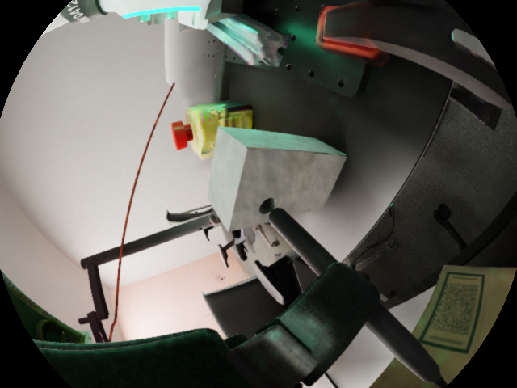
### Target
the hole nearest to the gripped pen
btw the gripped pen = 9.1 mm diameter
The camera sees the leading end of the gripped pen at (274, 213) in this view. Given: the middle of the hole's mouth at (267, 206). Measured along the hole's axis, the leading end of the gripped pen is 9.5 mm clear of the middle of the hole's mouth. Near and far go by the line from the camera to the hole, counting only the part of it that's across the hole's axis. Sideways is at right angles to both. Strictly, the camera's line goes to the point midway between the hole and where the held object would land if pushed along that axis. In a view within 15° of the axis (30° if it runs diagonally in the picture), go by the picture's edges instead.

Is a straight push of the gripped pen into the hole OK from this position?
Not yet. Swing the gripped pen's back end 4° to the far side, pivoting on its leading end. Shift the gripped pen 5 mm to the far side. Then push it straight in.
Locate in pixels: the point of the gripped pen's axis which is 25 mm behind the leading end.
(308, 248)
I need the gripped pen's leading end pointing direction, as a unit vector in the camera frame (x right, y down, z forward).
[-0.50, -0.50, 0.71]
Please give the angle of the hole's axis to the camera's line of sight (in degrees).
54°
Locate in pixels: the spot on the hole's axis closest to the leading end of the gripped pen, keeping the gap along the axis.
(278, 217)
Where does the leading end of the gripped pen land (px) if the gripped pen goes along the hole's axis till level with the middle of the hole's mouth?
(263, 202)
